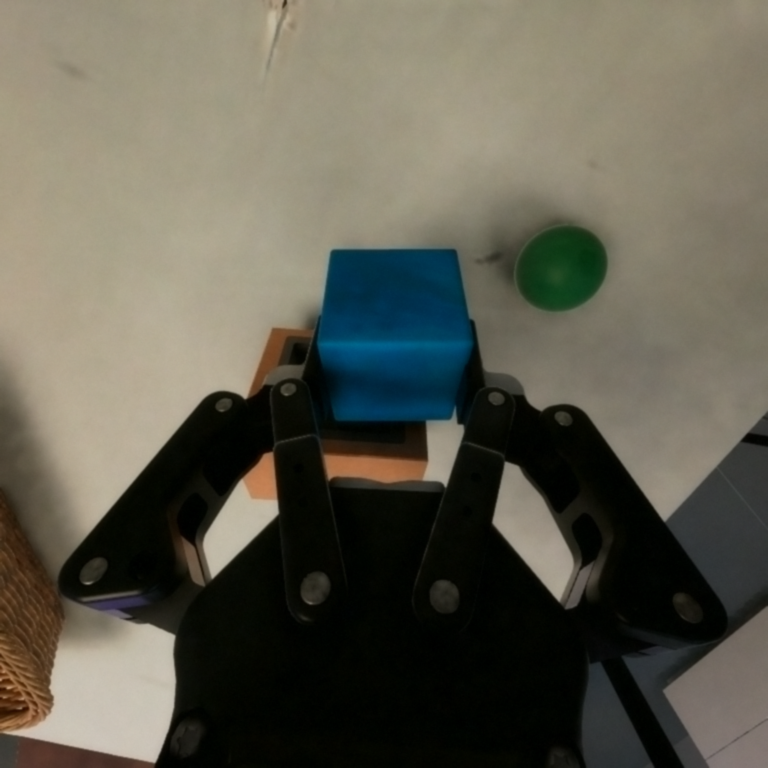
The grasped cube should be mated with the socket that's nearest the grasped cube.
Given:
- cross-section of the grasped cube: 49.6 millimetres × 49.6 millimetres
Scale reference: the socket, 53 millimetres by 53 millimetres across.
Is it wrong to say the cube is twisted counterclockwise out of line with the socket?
No

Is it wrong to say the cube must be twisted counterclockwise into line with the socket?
Yes

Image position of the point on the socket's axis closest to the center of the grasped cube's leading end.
(339, 370)

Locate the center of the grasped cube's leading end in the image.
(392, 374)

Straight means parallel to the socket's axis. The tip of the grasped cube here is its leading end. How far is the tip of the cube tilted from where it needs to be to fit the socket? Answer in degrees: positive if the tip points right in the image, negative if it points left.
+5°

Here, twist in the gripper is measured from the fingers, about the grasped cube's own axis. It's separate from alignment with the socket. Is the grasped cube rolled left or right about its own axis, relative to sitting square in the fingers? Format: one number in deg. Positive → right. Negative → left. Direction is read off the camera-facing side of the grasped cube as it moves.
3

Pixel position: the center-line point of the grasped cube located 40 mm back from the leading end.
(393, 310)

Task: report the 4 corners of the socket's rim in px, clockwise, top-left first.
(294, 342), (395, 349), (394, 434), (270, 425)

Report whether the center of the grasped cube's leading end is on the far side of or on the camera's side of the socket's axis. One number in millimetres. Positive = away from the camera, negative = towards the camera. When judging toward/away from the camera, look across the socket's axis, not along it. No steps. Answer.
-0.6

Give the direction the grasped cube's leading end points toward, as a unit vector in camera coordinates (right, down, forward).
[0.01, 0.57, 0.82]

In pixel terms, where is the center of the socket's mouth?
(339, 383)

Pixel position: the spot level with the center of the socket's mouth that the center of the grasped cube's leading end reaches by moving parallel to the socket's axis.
(390, 387)

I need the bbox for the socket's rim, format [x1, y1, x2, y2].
[270, 342, 395, 434]

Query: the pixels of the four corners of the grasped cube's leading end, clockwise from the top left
(342, 335), (441, 335), (451, 421), (334, 421)

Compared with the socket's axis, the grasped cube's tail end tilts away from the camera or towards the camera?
Towards

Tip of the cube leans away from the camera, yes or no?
Yes

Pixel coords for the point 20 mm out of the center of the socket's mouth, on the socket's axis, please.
(338, 353)
